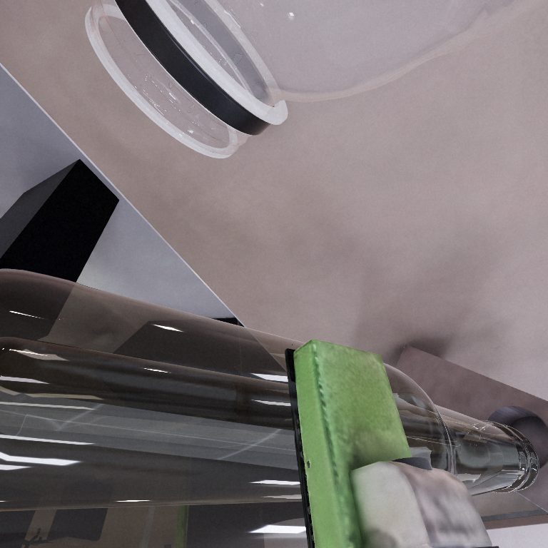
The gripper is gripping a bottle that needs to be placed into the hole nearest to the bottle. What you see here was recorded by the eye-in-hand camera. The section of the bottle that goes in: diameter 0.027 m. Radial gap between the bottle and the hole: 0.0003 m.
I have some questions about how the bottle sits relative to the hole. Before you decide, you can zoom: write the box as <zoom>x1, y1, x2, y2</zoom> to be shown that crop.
<zoom>338, 338, 548, 548</zoom>
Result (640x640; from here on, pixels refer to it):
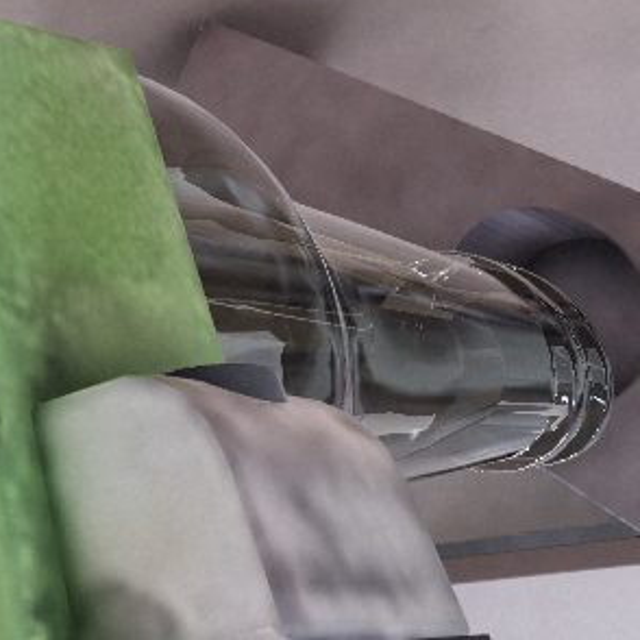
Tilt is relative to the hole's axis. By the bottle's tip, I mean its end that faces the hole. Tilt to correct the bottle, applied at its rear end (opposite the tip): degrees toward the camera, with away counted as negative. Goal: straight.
-3°
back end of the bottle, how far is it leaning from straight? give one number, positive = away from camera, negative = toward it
-3°
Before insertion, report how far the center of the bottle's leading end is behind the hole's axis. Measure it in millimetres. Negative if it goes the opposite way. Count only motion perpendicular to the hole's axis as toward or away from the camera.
-0.5
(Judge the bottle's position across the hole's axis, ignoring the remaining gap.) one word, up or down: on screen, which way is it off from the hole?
down
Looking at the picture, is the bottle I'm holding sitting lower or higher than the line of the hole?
lower
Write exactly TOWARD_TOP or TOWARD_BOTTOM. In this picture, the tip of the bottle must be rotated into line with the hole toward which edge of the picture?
TOWARD_BOTTOM
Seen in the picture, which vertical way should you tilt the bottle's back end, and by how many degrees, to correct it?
Up, 8°
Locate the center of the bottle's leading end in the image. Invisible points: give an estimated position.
(513, 360)
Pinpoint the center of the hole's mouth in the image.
(541, 303)
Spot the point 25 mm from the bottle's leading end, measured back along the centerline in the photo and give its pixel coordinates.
(421, 353)
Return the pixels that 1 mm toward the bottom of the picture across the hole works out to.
7.0
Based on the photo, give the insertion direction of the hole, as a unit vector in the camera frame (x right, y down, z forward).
[0.79, 0.43, 0.44]
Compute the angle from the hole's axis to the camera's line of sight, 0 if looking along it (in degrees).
25°
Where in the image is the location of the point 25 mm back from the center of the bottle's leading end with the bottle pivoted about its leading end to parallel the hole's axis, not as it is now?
(419, 323)
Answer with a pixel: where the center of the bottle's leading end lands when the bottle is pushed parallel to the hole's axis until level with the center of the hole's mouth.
(529, 367)
